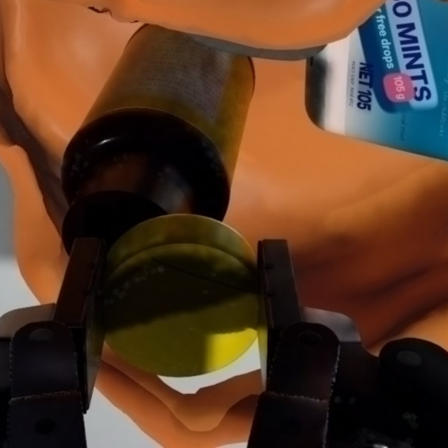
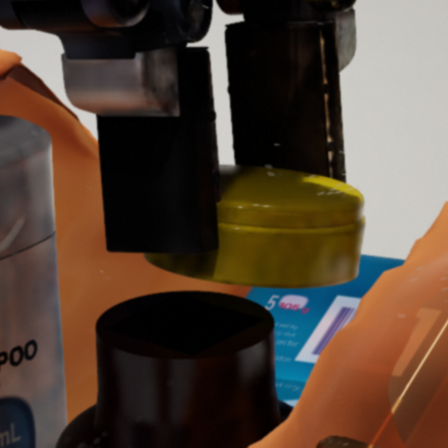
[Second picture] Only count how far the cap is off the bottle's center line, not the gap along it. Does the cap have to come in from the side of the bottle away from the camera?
Yes
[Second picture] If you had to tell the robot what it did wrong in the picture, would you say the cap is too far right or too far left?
I'd say it's too far right.
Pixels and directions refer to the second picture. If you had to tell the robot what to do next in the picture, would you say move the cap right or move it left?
I'd say move it left.
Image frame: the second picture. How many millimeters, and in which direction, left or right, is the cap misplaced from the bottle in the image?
12 mm, right
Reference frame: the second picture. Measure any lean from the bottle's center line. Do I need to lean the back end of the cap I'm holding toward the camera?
Yes.
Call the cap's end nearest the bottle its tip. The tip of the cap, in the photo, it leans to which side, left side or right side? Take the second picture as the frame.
left
